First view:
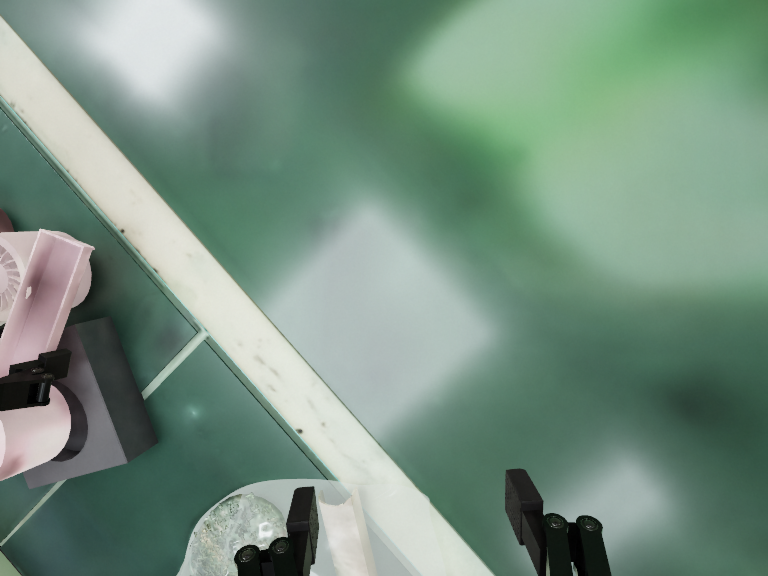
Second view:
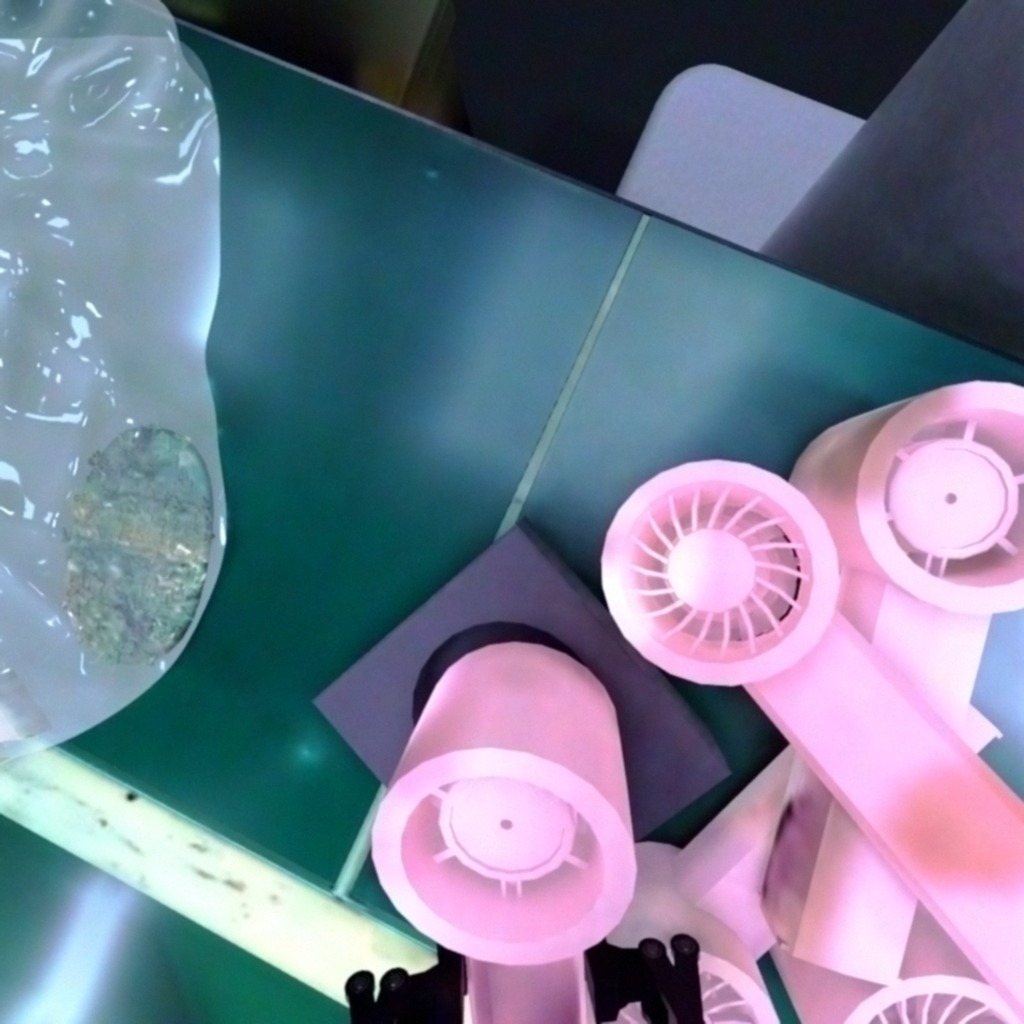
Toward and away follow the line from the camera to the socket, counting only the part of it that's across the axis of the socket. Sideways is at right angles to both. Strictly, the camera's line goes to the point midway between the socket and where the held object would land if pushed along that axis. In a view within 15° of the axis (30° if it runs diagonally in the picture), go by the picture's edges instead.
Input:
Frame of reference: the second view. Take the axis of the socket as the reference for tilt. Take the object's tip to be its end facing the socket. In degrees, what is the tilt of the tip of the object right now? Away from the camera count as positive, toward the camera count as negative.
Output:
-10°
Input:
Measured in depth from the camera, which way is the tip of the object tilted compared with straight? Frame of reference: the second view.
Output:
Toward the camera
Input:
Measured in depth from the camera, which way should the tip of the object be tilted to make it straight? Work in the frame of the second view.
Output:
Away from the camera
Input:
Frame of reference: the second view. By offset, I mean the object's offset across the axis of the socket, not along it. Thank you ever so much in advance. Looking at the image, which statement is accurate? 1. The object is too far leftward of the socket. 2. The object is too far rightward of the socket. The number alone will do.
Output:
2
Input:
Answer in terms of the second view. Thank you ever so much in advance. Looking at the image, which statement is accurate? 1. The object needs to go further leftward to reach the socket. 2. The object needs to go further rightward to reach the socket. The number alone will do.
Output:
1
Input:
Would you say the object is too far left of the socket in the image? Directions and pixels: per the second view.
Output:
No
